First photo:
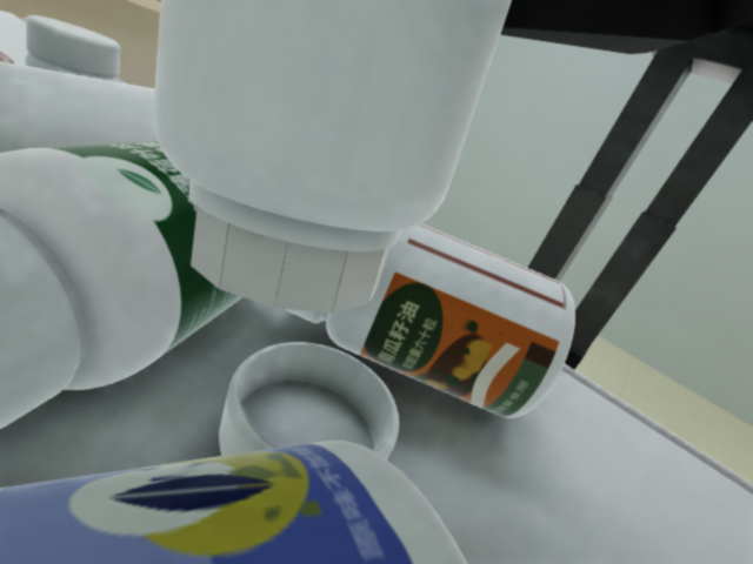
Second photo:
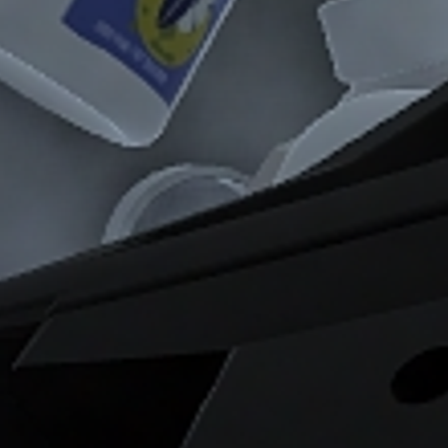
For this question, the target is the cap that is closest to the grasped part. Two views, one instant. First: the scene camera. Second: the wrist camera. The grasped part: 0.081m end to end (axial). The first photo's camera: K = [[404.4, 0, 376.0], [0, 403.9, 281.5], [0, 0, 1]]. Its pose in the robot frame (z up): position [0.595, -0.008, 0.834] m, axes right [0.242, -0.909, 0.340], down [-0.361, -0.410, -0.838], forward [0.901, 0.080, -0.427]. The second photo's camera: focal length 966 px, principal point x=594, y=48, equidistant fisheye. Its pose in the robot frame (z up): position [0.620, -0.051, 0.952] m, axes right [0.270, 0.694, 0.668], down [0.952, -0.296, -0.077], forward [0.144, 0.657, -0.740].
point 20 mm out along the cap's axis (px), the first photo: x=347, y=326
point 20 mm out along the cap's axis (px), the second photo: x=248, y=280
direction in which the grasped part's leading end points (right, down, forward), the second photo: [-0.75, 0.04, 0.66]
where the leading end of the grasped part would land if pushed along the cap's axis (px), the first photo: x=254, y=385
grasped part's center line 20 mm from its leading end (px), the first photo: x=311, y=160
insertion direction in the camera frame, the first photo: [-0.34, 0.84, 0.43]
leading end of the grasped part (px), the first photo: x=289, y=267
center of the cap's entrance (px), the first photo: x=320, y=395
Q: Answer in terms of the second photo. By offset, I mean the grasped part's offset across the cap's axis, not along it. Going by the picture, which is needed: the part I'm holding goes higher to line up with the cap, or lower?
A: lower
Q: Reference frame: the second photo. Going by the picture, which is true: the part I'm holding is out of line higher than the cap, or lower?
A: higher
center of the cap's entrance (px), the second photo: x=212, y=267
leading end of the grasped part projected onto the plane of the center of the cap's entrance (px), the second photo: x=259, y=214
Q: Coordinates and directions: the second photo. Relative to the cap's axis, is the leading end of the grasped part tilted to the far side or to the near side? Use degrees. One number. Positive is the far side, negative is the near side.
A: -7
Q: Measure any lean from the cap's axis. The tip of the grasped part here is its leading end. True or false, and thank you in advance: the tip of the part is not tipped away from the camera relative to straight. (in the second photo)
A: True
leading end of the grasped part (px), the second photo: x=324, y=226
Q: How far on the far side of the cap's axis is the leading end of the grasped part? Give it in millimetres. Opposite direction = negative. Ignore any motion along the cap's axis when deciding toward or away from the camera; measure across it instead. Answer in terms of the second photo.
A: 7.3
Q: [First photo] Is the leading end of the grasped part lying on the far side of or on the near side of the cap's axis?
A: near side
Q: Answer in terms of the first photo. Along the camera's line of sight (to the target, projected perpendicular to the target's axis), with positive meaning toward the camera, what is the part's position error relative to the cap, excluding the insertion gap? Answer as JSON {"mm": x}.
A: {"mm": 2.8}
